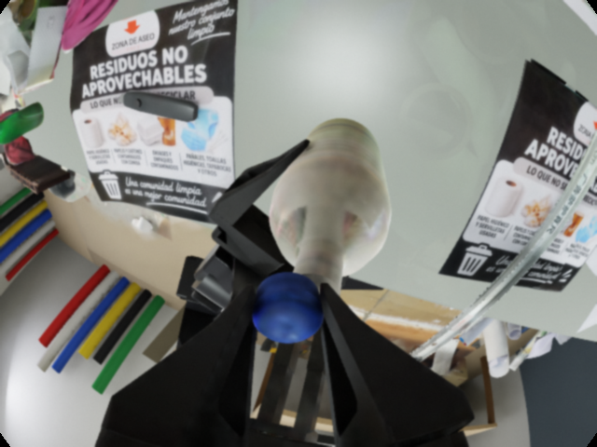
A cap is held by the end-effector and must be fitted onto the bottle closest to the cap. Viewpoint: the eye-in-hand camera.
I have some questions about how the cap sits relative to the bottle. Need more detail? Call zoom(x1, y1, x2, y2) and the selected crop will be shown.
zoom(220, 200, 400, 380)
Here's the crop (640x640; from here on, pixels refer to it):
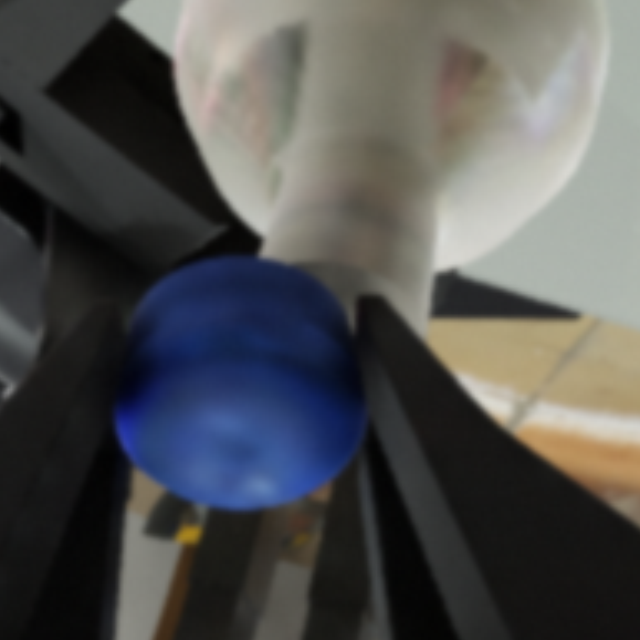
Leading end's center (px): (240, 352)
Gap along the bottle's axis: 0.009 m
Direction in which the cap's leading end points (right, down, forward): [-0.04, -0.33, 0.94]
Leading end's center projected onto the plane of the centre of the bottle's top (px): (256, 298)
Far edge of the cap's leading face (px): (228, 435)
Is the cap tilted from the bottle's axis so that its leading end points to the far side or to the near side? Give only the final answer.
Far side
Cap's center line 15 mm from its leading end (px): (241, 432)
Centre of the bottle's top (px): (334, 323)
